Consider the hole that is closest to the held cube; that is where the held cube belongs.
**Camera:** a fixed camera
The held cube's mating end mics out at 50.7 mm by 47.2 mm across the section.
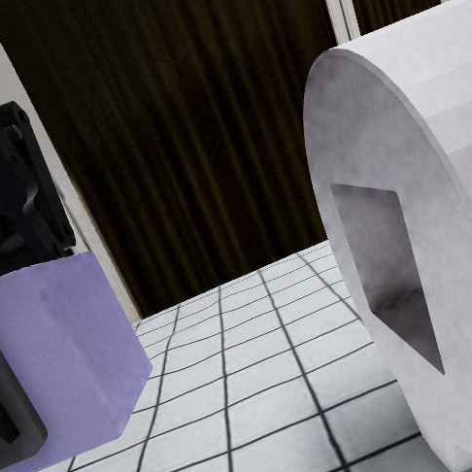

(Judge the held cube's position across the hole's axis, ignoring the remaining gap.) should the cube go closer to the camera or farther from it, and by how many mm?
closer to the camera, 4 mm
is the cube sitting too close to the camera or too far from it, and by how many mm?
too far from the camera, 4 mm
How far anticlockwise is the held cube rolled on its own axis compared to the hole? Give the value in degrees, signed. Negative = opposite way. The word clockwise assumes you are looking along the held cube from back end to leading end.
7
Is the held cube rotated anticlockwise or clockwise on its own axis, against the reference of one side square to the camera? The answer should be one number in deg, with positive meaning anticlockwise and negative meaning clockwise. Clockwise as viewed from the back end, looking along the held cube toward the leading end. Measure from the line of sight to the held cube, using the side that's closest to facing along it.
-8
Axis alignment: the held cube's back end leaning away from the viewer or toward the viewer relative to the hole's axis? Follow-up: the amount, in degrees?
0 degrees
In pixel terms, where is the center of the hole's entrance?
[380, 267]
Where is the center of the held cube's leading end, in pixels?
[106, 329]
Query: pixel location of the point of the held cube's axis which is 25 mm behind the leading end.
[27, 362]
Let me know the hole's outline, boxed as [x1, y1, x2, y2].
[328, 182, 446, 377]
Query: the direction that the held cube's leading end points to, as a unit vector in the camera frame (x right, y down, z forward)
[0.92, -0.39, 0.03]
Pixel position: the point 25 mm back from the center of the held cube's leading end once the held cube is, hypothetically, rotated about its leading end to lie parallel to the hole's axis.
[27, 362]
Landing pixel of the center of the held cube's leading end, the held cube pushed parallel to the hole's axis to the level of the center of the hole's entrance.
[358, 223]
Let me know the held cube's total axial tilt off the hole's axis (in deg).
0 degrees
